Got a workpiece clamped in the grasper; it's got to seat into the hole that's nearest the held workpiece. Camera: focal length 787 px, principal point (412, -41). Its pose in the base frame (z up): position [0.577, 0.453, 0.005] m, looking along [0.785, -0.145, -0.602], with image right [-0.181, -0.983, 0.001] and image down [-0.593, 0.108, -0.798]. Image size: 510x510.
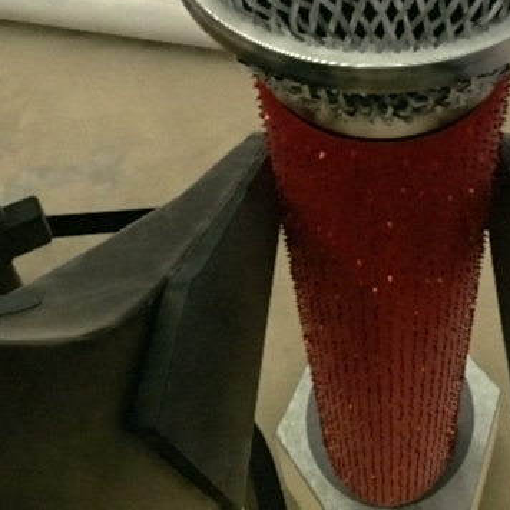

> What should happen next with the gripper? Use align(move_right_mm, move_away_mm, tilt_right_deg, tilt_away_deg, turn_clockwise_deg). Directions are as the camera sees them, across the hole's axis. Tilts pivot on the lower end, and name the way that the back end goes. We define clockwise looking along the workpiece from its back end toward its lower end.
align(0.6, 7.6, 0, 6, 0)
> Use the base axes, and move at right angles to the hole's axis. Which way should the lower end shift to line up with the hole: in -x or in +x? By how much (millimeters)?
+x, 7.5 mm
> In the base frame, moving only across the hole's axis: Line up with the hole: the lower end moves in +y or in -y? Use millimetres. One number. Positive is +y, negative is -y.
-1.5
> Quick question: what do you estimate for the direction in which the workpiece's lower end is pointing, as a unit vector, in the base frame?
[0.11, -0.01, -0.99]
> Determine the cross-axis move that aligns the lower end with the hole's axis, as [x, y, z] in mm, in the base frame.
[7.5, -1.5, 0.0]
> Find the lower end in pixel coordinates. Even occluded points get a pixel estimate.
(389, 433)
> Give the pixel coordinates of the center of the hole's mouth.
(390, 411)
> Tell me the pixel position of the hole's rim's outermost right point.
(460, 406)
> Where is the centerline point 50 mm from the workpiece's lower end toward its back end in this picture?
(388, 372)
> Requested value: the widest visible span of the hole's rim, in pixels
151 px
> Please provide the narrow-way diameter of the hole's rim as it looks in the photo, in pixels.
141 px
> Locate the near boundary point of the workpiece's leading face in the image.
(391, 506)
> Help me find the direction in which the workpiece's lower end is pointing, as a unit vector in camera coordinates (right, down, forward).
[-0.02, 0.73, 0.69]
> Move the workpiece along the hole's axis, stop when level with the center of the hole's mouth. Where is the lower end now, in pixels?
(389, 437)
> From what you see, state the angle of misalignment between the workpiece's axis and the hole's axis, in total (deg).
6°
